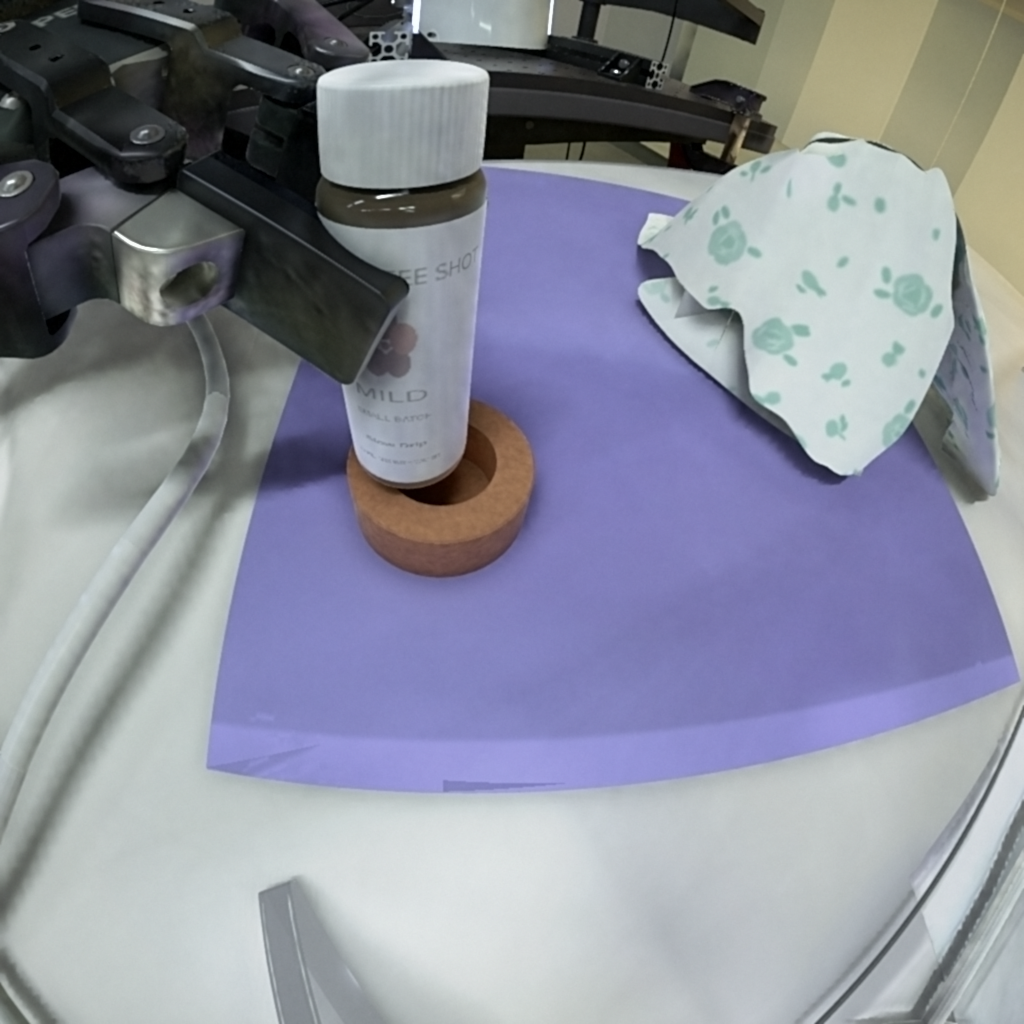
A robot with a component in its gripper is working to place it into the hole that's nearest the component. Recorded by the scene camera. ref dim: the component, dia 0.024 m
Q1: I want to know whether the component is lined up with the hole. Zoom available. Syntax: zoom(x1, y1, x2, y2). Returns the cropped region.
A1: zoom(10, 0, 640, 630)
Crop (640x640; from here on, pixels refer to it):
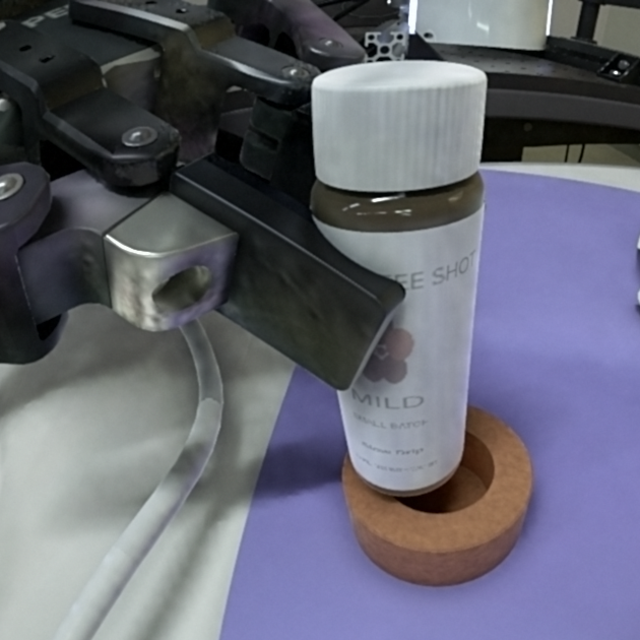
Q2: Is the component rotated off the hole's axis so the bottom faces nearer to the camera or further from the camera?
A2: Further
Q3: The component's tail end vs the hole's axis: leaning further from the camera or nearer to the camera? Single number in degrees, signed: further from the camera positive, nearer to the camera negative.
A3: -2
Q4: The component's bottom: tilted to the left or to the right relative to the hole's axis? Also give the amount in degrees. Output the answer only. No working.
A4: Right, 1°
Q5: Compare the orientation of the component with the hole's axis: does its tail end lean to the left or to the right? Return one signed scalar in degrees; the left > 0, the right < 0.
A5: +1
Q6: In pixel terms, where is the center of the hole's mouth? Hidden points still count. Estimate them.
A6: (438, 466)
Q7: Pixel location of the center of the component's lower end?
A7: (407, 454)
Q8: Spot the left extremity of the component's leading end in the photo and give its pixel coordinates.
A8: (353, 456)
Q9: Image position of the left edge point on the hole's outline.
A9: (380, 467)
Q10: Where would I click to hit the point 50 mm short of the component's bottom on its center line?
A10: (397, 243)
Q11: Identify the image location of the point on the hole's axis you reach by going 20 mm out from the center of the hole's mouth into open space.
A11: (440, 401)
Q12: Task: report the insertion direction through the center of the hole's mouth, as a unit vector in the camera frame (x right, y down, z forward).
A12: [-0.13, 0.54, 0.83]
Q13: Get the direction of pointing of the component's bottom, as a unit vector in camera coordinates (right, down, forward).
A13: [-0.12, 0.52, 0.85]
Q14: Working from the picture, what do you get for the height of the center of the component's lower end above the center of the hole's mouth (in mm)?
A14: 4.2 mm
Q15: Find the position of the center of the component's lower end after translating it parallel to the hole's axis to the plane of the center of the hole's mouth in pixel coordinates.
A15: (407, 466)
